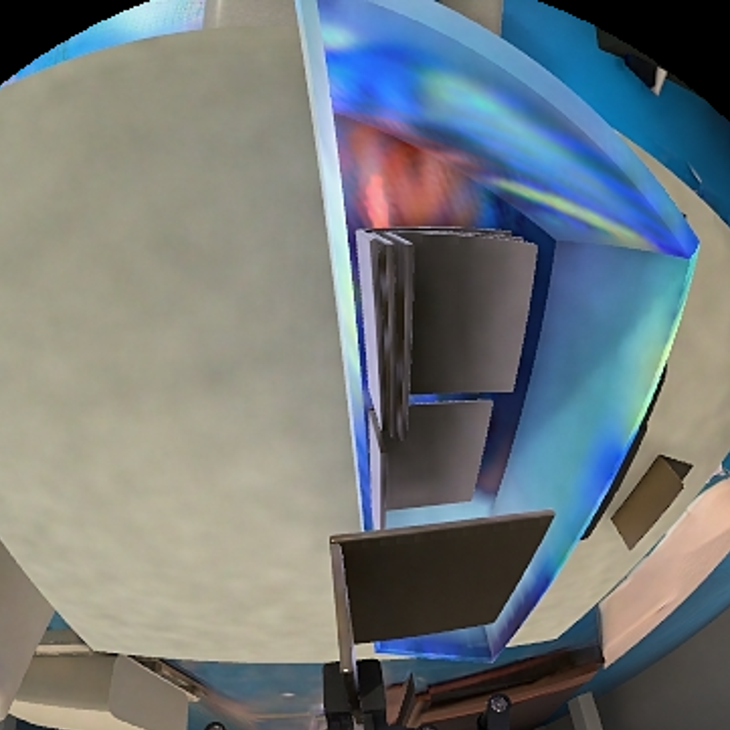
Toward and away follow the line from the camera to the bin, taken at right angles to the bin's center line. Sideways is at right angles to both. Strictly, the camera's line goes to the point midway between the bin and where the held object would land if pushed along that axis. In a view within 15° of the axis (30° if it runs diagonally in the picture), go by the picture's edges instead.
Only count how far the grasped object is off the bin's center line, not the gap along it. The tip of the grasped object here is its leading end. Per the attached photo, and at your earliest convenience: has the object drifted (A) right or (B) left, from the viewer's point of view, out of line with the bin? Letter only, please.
B
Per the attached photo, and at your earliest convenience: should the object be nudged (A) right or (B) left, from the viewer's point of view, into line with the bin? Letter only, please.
A
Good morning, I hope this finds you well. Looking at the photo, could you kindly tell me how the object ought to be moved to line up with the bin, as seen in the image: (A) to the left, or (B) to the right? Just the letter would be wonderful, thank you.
B
